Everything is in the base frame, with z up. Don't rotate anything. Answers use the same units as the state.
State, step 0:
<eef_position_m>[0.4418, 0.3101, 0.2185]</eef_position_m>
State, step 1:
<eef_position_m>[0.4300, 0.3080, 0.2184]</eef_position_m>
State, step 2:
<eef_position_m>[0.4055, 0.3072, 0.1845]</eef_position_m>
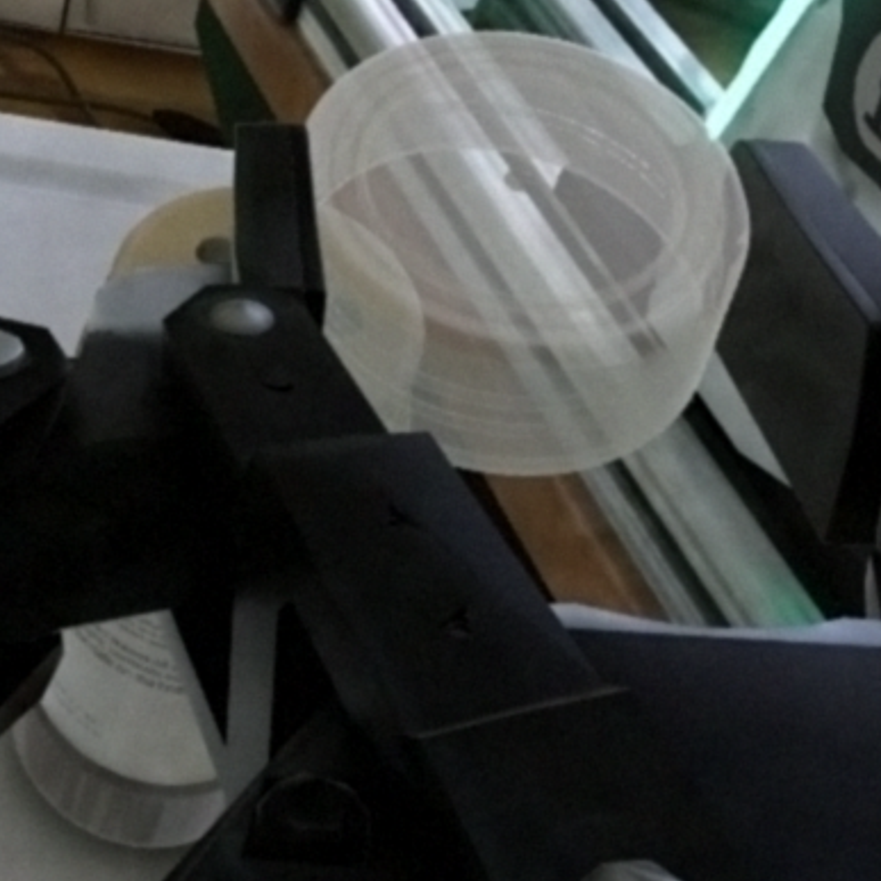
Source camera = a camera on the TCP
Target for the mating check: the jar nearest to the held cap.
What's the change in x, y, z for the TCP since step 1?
[-0.0245, -0.0008, -0.0339]
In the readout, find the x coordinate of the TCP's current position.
0.4055
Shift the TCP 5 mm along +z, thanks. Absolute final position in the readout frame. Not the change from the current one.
[0.4055, 0.3072, 0.1895]
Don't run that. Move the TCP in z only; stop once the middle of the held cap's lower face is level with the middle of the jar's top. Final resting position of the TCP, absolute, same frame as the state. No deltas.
[0.4055, 0.3072, 0.1581]
